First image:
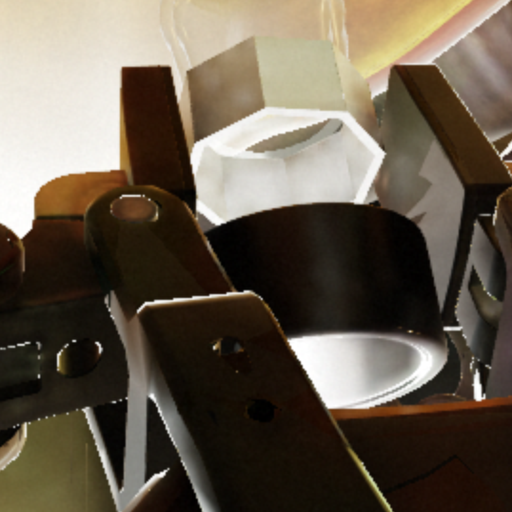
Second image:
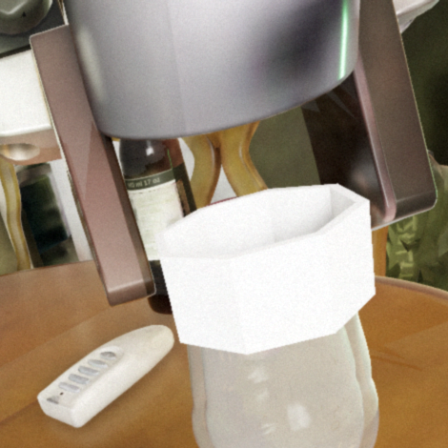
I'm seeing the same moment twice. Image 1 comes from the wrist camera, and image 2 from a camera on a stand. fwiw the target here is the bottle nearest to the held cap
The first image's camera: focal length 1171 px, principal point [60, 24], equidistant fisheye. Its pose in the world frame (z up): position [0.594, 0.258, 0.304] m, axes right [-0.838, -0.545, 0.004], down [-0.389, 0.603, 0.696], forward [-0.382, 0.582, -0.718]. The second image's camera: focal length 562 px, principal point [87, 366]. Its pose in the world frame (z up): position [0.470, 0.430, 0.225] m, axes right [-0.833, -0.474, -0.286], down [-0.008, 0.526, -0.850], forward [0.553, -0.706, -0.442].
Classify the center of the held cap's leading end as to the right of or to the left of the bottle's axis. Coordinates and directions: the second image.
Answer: left

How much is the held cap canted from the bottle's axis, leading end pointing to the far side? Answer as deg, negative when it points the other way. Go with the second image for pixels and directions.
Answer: 9

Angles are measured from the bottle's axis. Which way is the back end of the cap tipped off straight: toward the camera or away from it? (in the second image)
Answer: The back end is tipped toward the camera.

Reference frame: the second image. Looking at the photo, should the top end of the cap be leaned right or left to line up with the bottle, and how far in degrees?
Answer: Left, 3°

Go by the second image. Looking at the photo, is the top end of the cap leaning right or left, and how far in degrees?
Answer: Right, 3°

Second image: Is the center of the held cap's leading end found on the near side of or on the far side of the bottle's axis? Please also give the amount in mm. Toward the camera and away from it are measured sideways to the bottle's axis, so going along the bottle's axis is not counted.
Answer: 3.1 mm to the far side

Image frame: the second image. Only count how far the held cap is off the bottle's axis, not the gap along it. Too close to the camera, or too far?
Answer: Too far.
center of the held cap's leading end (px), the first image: [296, 261]
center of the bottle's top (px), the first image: [282, 174]
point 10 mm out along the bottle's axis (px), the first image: [291, 230]
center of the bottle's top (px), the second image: [251, 218]
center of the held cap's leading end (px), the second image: [217, 93]
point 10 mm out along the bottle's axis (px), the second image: [240, 148]
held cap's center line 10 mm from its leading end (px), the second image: [208, 9]
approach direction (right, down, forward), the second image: [0.29, 0.85, 0.44]
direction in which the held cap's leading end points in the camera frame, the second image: [0.25, 0.77, 0.58]
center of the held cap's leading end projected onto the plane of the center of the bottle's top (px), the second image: [238, 215]
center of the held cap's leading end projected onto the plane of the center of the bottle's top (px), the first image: [279, 159]
